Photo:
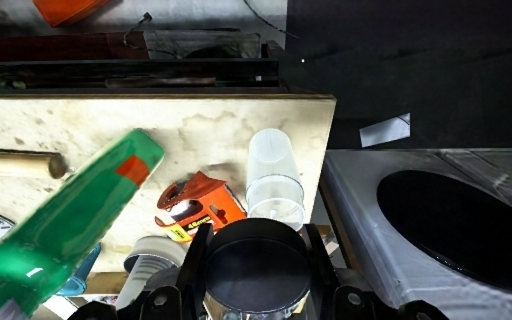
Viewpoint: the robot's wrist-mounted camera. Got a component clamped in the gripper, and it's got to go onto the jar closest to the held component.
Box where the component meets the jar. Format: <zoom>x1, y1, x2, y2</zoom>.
<zoom>170, 130, 360, 320</zoom>
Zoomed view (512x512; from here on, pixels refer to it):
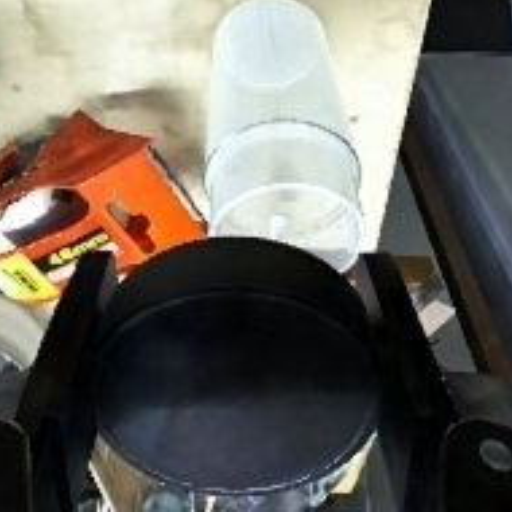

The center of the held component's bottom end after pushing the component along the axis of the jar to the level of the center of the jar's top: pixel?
(236, 200)

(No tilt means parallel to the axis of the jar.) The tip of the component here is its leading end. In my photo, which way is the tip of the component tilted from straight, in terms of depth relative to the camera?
Away from the camera

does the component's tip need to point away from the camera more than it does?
no

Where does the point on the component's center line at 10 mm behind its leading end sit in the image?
(234, 393)

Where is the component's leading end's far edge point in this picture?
(242, 436)

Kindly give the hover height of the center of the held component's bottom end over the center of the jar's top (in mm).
36.9 mm

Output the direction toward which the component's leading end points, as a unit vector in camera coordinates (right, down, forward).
[0.01, -0.38, 0.92]

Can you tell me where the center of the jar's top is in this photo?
(286, 240)

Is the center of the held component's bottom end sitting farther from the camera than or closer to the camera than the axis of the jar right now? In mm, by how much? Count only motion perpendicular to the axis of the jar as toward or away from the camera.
Closer, 15.2 mm

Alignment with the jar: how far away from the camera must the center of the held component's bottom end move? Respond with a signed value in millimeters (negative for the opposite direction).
15.2

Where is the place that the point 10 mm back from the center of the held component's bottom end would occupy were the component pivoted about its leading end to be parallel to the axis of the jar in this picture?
(234, 400)

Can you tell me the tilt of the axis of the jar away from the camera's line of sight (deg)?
50 degrees

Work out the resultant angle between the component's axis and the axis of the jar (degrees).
11 degrees
